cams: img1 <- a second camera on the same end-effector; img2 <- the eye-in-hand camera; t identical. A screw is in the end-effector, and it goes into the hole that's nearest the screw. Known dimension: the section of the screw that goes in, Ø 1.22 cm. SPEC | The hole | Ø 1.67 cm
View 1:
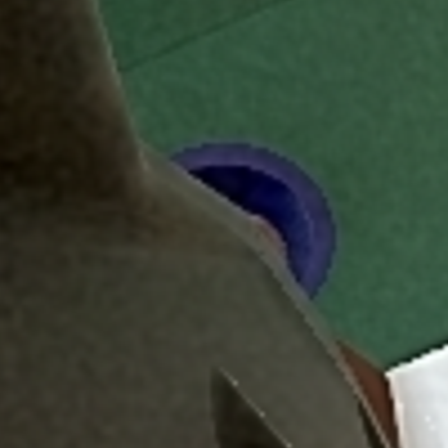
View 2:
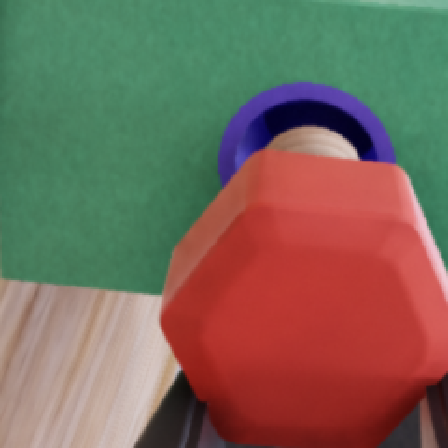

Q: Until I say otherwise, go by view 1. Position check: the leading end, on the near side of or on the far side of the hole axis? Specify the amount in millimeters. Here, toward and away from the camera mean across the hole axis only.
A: 0.1 mm to the far side
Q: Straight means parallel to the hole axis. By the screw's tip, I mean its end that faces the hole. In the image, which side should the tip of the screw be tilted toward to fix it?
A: Left
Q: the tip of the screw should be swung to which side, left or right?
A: left
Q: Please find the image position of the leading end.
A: (217, 260)
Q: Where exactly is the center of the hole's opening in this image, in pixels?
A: (219, 249)
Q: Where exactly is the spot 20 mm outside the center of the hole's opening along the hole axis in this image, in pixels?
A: (253, 384)
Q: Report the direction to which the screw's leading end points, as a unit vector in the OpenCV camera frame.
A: [0.05, -0.58, 0.81]
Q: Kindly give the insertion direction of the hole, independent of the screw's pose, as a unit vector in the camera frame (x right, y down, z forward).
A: [-0.07, -0.55, 0.83]
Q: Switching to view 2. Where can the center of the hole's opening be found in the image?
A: (307, 167)
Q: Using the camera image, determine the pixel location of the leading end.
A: (309, 172)
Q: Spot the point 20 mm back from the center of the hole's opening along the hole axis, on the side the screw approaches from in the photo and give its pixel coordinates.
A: (283, 245)
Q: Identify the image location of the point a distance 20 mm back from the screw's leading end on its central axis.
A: (312, 257)
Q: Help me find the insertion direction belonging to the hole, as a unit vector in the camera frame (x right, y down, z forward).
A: [0.05, -0.30, 0.95]
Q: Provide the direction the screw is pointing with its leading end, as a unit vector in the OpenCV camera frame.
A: [-0.08, -0.33, 0.94]
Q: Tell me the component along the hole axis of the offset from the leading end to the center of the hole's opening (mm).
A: 1.4
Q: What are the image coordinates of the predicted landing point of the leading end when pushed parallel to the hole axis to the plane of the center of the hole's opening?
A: (310, 167)
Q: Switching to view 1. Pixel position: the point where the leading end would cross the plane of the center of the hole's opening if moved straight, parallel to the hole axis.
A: (215, 251)
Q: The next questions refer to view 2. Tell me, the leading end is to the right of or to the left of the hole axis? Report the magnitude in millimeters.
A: 0.4 mm right
